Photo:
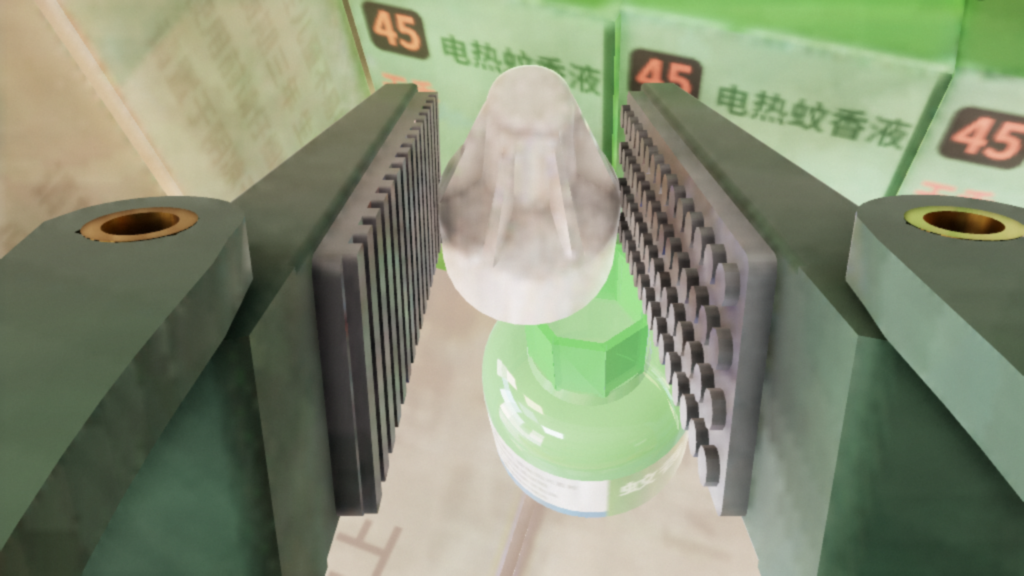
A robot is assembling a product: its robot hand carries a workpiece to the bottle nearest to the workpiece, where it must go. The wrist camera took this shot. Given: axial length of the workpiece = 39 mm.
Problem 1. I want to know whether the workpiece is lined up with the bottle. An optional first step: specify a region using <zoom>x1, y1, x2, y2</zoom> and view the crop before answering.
<zoom>200, 0, 710, 510</zoom>
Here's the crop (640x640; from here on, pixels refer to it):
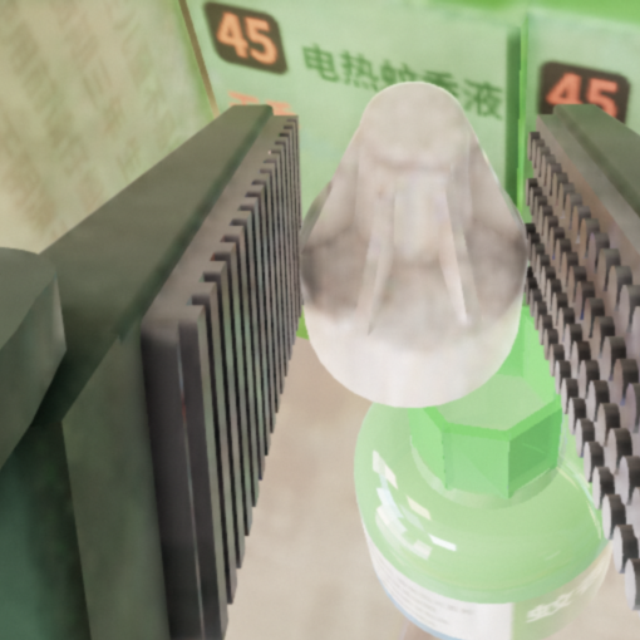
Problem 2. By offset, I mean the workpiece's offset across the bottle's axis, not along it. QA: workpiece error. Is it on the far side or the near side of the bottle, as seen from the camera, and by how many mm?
Far side, 6 mm
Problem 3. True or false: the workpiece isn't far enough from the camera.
False
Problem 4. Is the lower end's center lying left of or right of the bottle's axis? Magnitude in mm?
Left, 9 mm
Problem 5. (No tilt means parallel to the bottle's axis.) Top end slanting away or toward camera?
toward
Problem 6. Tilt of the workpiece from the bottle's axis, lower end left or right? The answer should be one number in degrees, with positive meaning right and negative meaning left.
-4
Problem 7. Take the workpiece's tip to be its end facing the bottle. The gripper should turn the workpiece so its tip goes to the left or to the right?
So the tip goes to the right.
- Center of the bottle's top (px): [488, 368]
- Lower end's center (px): [412, 308]
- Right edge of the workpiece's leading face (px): [519, 304]
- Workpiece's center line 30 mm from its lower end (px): [413, 175]
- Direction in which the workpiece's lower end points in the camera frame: [0.01, 0.40, 0.92]
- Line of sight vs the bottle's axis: 32 deg
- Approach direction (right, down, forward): [0.08, 0.54, 0.84]
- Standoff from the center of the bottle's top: 5 mm
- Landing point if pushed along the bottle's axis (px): [414, 332]
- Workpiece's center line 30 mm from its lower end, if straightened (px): [393, 139]
